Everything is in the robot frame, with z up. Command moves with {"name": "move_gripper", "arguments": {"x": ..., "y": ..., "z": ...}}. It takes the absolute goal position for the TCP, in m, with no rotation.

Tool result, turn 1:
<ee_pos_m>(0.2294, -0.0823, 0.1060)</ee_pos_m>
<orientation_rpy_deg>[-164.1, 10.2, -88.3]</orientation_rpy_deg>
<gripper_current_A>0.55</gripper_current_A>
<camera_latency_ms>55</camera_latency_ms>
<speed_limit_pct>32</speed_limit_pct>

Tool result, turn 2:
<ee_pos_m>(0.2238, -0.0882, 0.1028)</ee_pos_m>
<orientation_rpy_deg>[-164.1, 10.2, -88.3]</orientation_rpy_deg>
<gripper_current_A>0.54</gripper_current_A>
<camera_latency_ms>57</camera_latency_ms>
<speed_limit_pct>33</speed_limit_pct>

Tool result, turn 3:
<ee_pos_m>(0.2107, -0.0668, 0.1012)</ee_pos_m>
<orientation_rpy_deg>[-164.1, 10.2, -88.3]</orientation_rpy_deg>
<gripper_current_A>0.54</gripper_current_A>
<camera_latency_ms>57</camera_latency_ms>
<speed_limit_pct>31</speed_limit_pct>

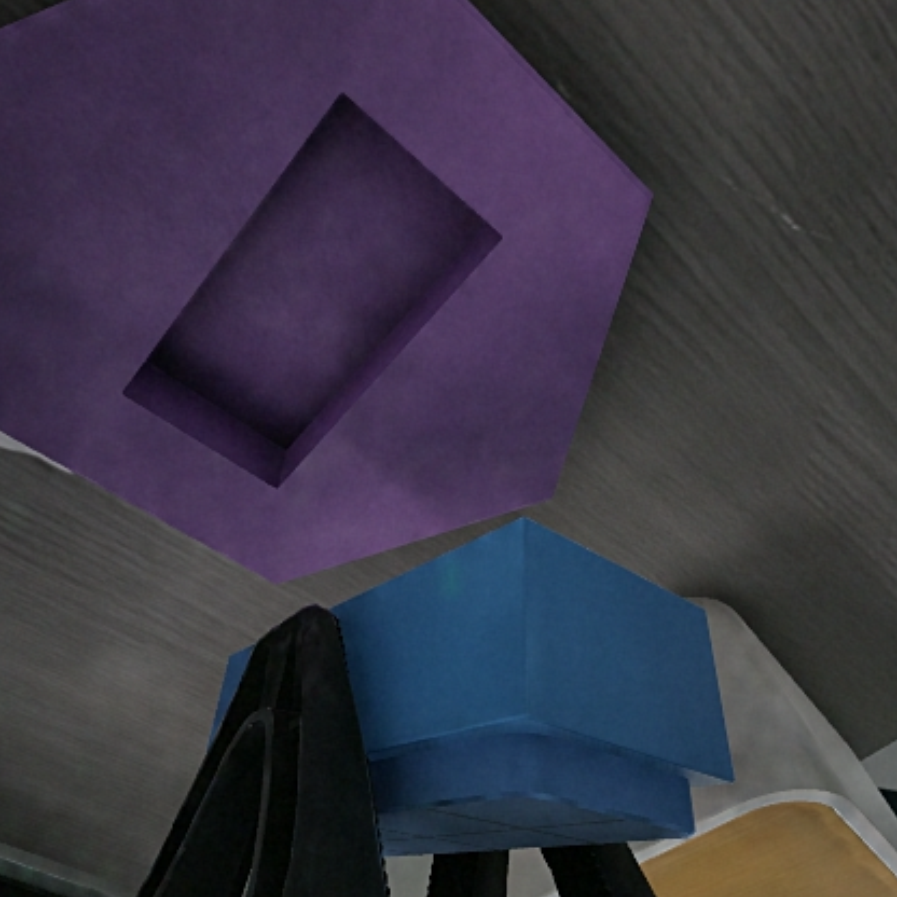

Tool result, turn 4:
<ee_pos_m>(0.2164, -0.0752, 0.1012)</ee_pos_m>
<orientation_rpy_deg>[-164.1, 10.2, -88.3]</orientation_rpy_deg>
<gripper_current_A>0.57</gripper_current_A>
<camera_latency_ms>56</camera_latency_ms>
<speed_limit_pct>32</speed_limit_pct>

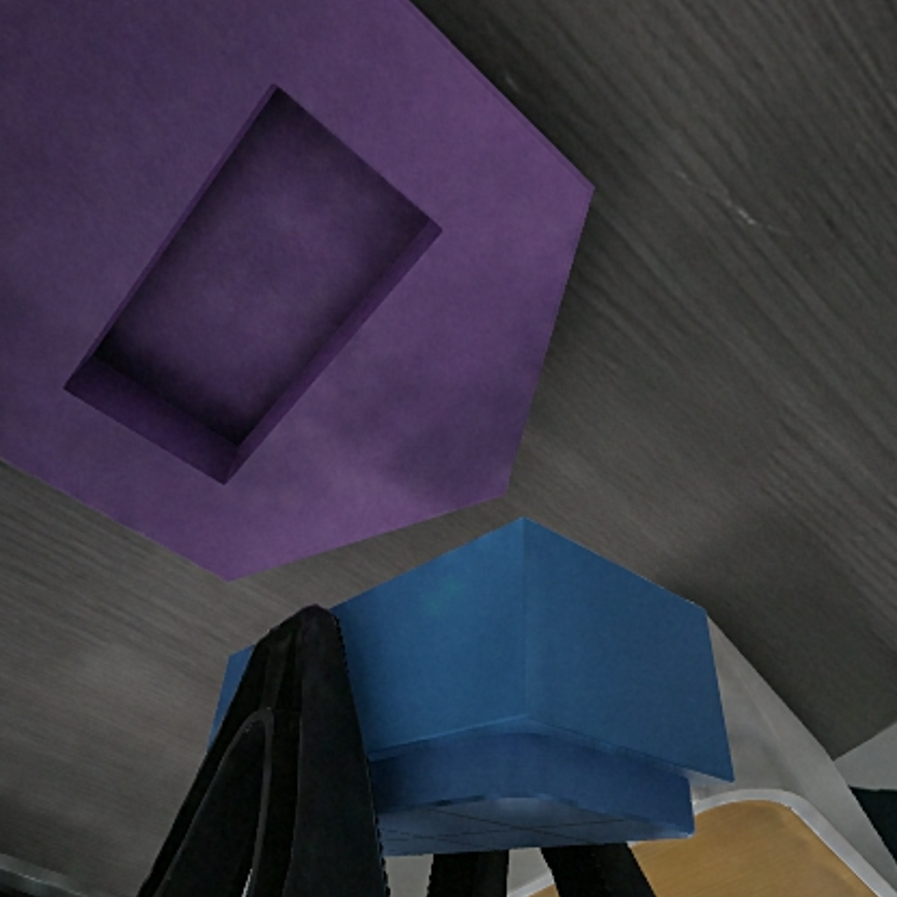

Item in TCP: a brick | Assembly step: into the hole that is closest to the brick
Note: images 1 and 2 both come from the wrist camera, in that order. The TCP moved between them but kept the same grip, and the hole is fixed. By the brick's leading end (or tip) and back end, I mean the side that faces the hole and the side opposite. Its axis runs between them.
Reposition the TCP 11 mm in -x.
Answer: {"name": "move_gripper", "arguments": {"x": 0.2054, "y": -0.0752, "z": 0.1012}}
